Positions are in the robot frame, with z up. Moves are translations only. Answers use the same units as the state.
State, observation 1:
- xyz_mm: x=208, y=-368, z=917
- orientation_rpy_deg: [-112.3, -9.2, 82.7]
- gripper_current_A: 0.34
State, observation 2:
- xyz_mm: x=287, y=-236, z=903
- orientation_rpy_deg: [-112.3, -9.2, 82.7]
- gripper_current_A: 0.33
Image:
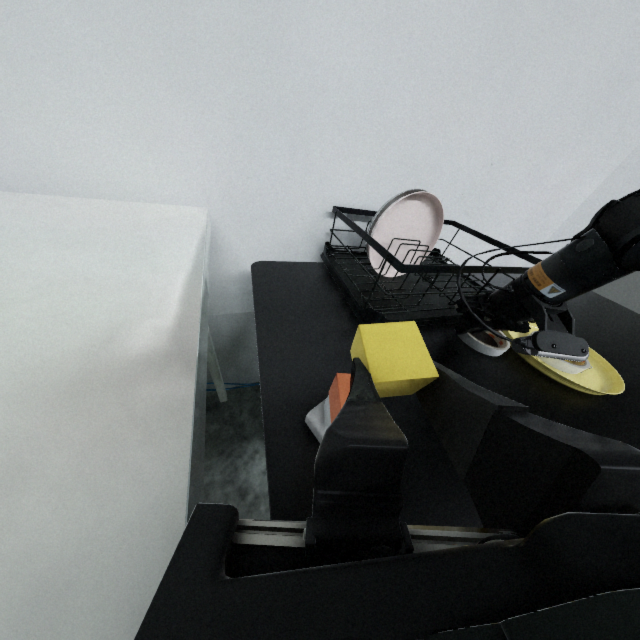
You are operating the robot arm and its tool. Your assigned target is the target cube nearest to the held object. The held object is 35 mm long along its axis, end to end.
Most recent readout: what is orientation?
[-112.3, -9.2, 82.7]
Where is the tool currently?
x=287, y=-236, z=903
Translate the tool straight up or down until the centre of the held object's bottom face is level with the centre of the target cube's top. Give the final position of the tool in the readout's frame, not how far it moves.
x=287, y=-236, z=867
